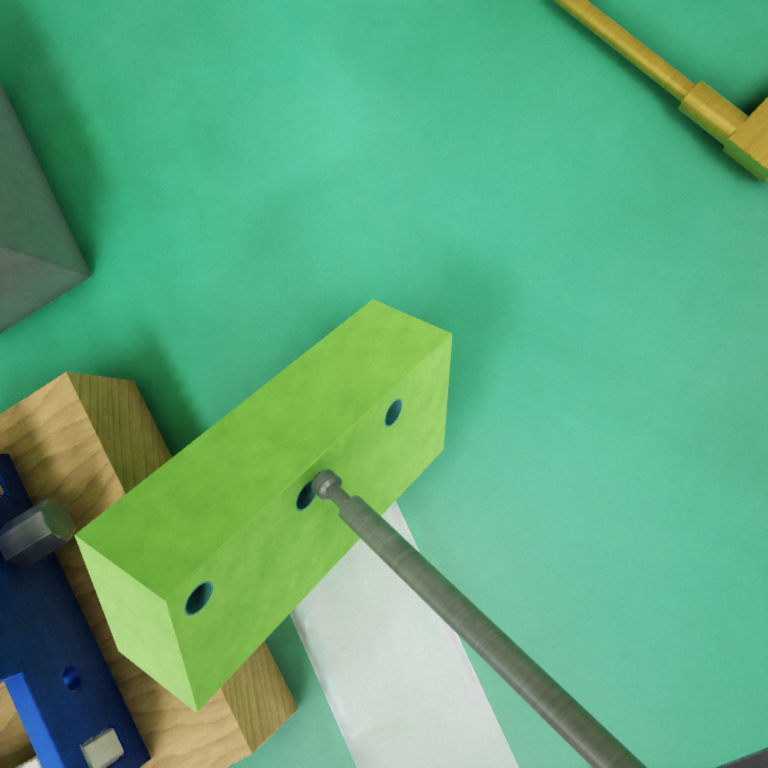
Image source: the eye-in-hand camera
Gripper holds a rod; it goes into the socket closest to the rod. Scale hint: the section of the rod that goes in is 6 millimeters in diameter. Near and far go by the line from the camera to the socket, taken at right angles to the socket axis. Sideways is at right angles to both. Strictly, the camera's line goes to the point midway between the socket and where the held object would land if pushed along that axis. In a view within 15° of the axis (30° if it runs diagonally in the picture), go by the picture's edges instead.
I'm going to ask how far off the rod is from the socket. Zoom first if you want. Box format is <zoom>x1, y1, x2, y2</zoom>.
<zoom>270, 340, 490, 560</zoom>
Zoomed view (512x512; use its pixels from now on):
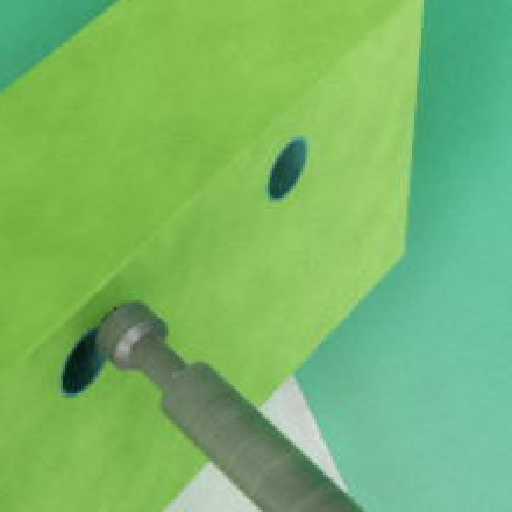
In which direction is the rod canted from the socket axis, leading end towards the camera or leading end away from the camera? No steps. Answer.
away
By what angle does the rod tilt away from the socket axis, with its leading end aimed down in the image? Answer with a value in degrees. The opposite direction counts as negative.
-12
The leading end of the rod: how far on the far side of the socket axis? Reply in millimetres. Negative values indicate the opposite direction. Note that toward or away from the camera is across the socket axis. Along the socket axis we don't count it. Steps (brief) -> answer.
Leading end at (117, 322), socket at (85, 361)
Gap along the axis ≈ 2.0 mm
Pushed straight in, it lands at (100, 313)
Its miss has a component of 11.7 px towards the camera
Scale that way ≈ 4.97 px/mm
Offset = 11.7 / 4.97 = 2.4 mm
=> -2.4
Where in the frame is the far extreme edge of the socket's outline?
(99, 369)
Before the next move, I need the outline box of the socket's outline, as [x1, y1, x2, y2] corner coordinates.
[62, 329, 108, 394]
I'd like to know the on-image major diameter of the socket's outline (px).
73
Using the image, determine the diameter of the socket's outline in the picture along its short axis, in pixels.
32
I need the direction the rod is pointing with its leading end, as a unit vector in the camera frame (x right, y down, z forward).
[-0.64, -0.51, 0.58]
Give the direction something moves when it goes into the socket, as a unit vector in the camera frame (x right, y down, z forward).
[-0.81, -0.39, 0.44]
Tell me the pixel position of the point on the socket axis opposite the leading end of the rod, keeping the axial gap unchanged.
(102, 371)
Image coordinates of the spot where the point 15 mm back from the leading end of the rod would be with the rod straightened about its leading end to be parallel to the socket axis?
(250, 398)
